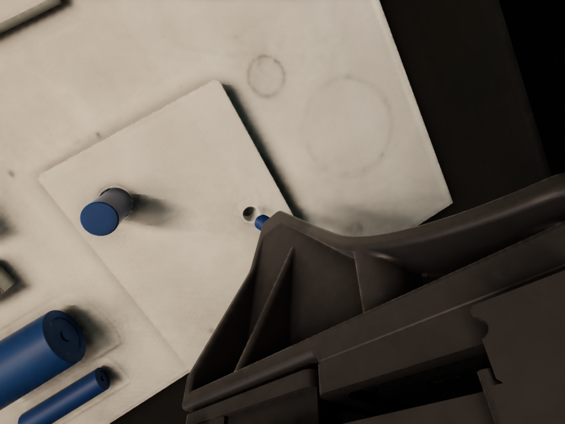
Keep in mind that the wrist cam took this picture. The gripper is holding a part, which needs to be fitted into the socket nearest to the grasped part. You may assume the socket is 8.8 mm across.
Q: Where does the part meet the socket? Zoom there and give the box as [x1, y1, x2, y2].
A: [200, 170, 300, 270]
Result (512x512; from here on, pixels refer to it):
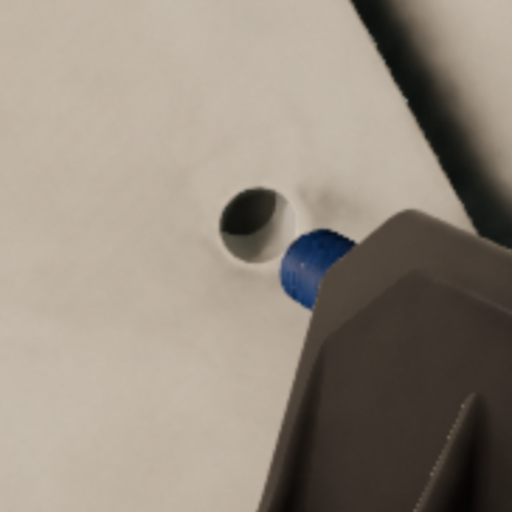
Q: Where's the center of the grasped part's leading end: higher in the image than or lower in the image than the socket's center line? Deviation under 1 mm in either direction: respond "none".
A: Higher
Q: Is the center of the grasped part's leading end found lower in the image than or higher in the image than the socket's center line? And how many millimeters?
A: Higher, 3.6 mm
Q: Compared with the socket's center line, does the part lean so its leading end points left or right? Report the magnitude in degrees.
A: Can't tell exactly from this view: somewhere between 34° left and 0°. I'd look again from closer, or from another side.
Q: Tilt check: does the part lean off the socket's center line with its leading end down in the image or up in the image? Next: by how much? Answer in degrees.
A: Hard to tell from this view: somewhere between 26° up and 8° down. I'd look again from closer, or from another side.
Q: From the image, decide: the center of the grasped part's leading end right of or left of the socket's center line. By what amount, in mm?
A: Right, 0.3 mm
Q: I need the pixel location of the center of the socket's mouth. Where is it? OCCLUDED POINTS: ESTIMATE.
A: (258, 225)
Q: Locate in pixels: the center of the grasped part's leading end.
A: (316, 266)
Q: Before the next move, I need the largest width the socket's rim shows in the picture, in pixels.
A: 77 px
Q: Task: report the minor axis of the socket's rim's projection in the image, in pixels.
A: 73 px
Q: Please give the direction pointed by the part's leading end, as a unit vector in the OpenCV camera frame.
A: [-0.45, -0.20, 0.87]
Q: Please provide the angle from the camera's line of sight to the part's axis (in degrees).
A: 27°
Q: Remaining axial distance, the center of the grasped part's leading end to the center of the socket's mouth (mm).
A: 33.4 mm
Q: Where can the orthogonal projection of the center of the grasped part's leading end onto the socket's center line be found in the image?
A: (313, 302)
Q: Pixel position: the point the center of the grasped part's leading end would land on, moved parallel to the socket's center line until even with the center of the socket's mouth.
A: (261, 195)
